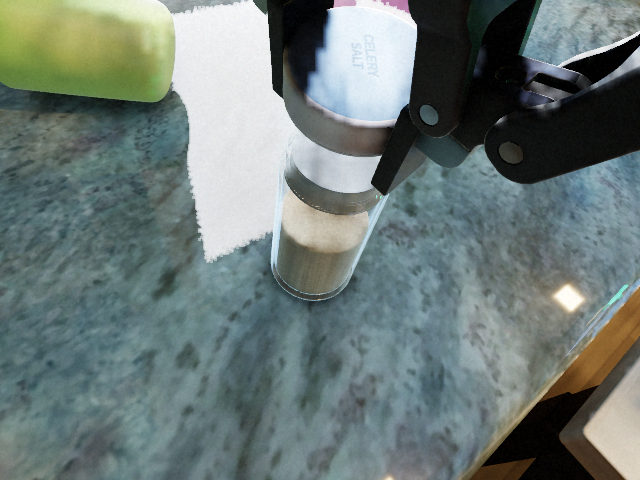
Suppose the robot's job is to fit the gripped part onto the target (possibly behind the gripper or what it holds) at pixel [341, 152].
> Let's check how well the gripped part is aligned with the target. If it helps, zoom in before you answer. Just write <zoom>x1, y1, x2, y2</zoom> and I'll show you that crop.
<zoom>200, 0, 480, 280</zoom>
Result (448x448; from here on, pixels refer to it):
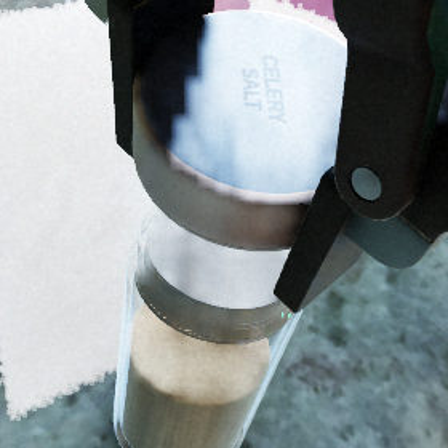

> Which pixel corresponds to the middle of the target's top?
(226,243)

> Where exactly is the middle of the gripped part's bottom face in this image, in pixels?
(249,156)

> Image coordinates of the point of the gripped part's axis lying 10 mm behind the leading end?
(259,116)

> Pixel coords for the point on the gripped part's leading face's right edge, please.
(362,185)

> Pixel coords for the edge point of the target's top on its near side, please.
(209,307)

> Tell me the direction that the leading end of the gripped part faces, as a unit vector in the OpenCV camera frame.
[-0.09, 0.38, 0.92]

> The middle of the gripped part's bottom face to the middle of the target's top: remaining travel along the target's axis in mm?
23.5 mm

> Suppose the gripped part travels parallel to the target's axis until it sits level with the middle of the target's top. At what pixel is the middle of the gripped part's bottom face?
(225,244)

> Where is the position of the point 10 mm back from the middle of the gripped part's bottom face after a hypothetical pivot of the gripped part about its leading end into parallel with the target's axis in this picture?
(262,109)

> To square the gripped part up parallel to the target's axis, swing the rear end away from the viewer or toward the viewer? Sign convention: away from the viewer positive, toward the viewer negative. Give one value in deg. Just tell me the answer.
12
